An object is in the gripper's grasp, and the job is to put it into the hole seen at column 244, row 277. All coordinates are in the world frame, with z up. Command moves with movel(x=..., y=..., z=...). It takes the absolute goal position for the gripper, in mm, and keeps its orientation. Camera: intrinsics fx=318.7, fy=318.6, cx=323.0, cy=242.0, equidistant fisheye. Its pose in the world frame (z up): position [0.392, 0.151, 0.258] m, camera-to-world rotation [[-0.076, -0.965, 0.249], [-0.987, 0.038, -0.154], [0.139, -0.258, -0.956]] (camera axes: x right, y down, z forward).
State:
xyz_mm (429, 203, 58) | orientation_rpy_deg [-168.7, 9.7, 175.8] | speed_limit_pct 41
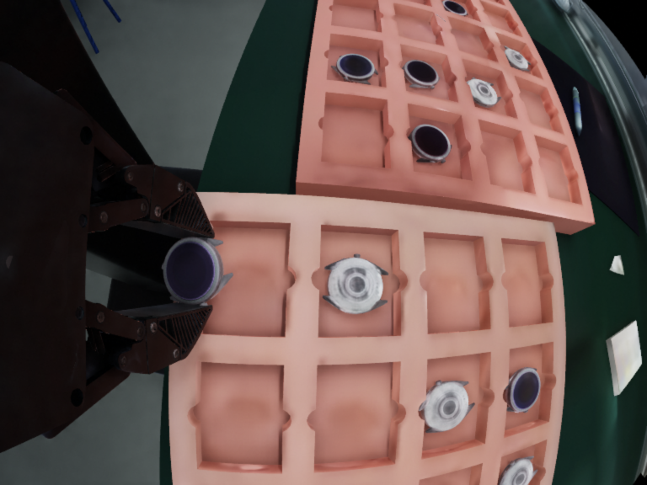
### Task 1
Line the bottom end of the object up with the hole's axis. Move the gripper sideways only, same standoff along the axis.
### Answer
movel(x=427, y=174, z=58)
